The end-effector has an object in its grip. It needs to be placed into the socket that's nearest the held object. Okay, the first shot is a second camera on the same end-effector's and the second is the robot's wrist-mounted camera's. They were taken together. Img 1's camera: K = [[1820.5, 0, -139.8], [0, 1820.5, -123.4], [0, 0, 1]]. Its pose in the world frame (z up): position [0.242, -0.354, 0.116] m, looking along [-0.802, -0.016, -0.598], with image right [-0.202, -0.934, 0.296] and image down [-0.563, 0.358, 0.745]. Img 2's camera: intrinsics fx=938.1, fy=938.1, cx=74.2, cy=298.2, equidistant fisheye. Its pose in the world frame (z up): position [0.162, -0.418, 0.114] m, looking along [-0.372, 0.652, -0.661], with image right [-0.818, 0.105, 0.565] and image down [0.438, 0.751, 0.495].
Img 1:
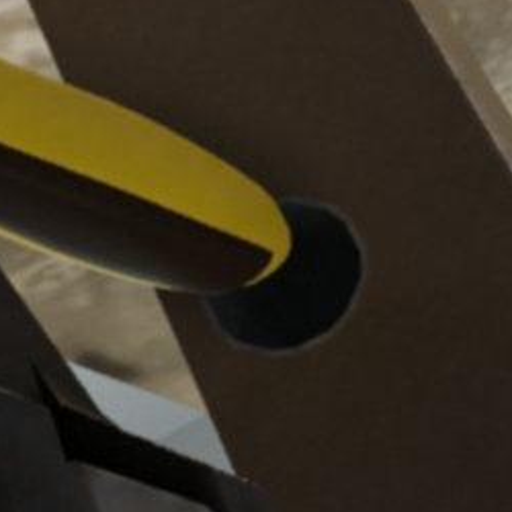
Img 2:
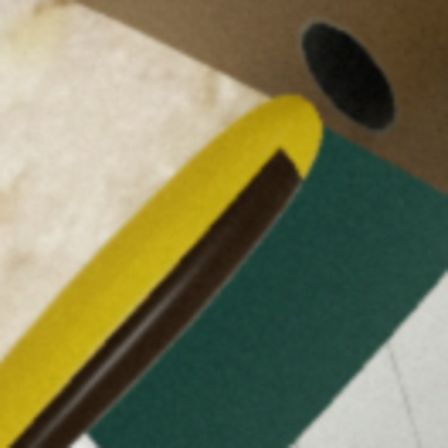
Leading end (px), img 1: (262, 255)
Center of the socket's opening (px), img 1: (282, 275)
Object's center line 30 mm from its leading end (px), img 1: (50, 166)
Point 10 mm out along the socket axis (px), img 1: (237, 244)
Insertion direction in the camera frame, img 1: [0.52, 0.40, 0.76]
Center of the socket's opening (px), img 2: (347, 77)
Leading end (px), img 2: (309, 109)
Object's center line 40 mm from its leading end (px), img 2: (11, 429)
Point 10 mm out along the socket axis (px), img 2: (278, 143)
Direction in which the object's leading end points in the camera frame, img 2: [0.68, -0.73, 0.01]
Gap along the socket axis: 5.4 mm
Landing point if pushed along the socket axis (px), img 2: (346, 74)
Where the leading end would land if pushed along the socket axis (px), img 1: (285, 272)

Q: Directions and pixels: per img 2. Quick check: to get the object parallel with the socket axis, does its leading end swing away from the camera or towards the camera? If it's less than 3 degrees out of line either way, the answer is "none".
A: Away

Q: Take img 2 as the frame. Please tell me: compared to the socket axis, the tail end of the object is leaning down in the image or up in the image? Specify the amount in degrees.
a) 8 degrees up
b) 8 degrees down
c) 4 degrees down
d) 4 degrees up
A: c

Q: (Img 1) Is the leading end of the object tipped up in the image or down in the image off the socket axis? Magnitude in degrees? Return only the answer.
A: Up, 1 degree

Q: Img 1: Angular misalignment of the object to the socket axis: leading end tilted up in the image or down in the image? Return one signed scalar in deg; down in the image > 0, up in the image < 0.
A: -1
